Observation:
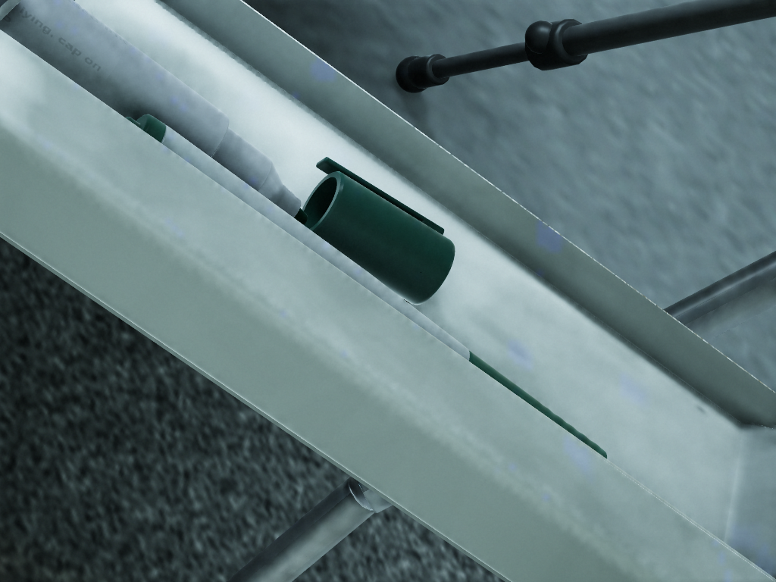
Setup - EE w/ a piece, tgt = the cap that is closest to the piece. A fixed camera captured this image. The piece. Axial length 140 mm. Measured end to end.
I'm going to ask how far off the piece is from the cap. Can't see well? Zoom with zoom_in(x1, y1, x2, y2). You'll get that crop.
zoom_in(180, 130, 380, 330)
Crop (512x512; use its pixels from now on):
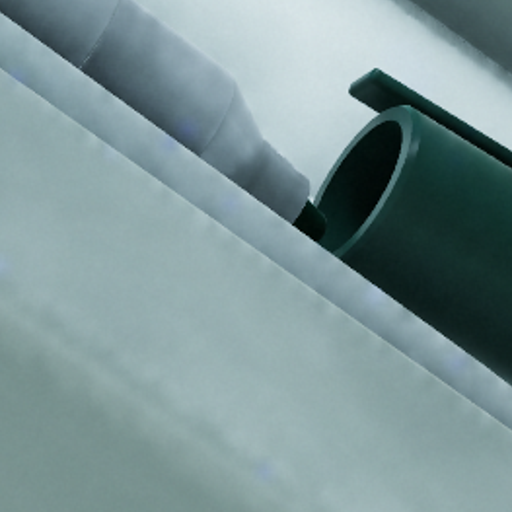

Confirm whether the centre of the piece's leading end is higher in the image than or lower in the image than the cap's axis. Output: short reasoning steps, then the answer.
Leading end at (320, 236), cap at (355, 188)
Gap along the axis ≈ 0.8 mm
Pushed straight in, it lands at (327, 240)
Its miss has a component of 59.3 px toward the bottom of the picture
Scale that way ≈ 11.23 px/mm
Offset = 59.3 / 11.23 = 5.3 mm
Answer: lower

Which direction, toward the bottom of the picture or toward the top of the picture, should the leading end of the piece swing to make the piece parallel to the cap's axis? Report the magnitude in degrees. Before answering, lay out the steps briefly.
Leading end at (320, 236)
30 mm back along its center line: (62, 42)
If it were straight, that would be at (44, 68)
The difference has a component of 31.6 px toward the top of the picture
At about 11.43 px/mm, that's 31.6 / 11.43 = 2.8 mm
Its tail end leans asin(2.8 / 30) = 5° that way, so its leading end points toward the bottom of the picture
Answer: 5° up

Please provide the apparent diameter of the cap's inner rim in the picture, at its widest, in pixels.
155

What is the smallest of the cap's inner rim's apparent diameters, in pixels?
53

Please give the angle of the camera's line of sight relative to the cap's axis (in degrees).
70

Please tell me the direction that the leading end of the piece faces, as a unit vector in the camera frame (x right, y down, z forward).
[0.74, 0.55, 0.38]

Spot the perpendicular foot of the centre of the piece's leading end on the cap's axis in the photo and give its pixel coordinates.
(349, 183)
